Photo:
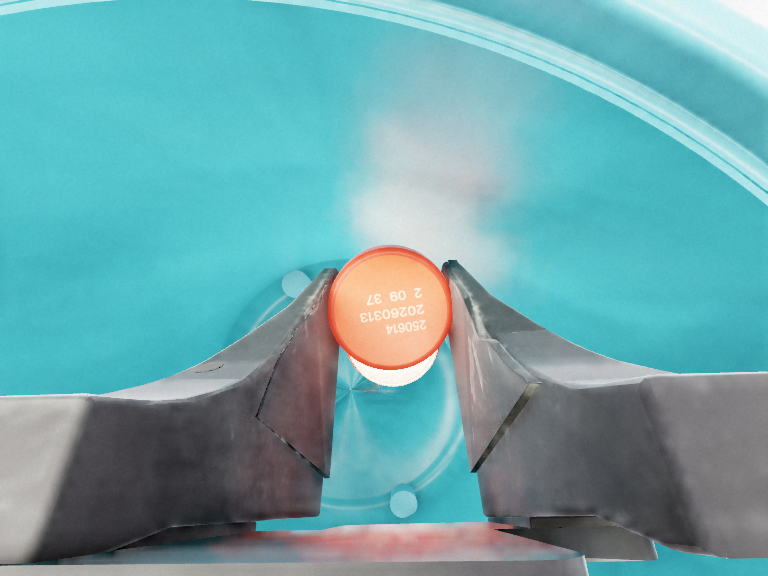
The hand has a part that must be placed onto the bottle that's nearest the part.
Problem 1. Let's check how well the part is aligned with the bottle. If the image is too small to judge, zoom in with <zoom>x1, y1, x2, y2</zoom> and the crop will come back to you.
<zoom>220, 170, 550, 500</zoom>
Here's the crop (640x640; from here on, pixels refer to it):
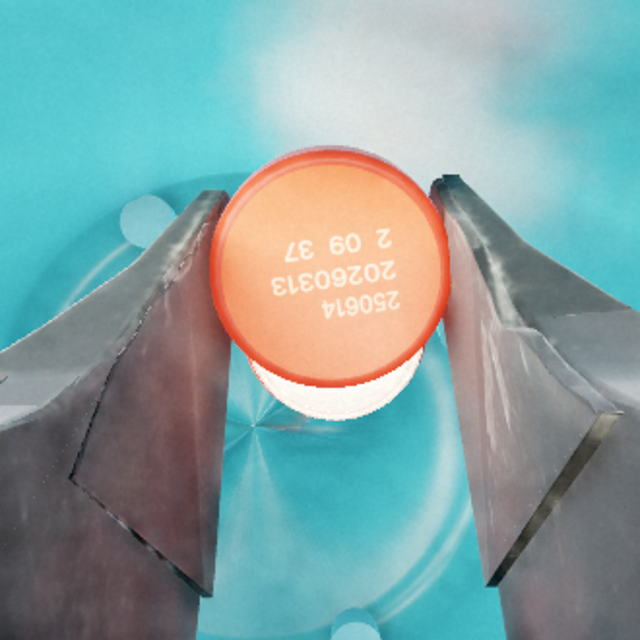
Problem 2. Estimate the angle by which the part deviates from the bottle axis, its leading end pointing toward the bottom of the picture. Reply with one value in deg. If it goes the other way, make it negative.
-8.8
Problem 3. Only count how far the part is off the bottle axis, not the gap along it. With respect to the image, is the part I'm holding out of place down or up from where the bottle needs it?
up
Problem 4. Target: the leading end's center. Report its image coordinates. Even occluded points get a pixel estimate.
[329, 259]
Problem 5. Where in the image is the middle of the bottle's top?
[335, 334]
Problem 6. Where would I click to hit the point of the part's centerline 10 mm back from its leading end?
[330, 272]
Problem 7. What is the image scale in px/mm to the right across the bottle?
4.9
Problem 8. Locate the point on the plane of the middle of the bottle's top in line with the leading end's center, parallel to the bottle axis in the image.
[327, 254]
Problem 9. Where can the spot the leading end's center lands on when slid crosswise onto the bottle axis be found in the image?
[338, 353]
